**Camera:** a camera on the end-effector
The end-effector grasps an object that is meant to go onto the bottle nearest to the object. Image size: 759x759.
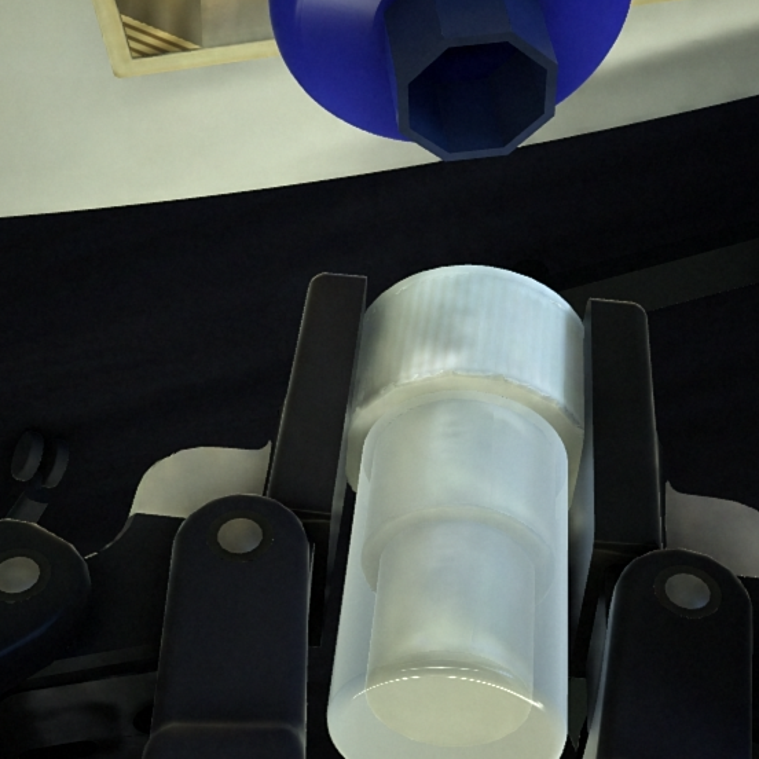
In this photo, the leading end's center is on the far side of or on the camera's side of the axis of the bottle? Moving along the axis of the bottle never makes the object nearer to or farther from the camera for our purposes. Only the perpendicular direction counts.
Far side
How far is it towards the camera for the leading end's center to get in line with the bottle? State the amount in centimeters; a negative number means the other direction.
0.76
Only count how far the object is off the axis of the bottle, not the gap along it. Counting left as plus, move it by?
-7.2 mm
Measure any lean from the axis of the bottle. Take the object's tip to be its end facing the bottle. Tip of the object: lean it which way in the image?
Left
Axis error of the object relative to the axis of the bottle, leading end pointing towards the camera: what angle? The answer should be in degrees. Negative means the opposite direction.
-11
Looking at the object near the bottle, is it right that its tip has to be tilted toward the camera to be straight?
Yes
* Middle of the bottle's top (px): (476, 99)
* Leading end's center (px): (471, 356)
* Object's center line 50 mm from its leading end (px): (446, 729)
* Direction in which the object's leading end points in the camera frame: [0.09, -0.65, 0.75]
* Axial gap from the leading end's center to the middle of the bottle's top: 3.49 cm
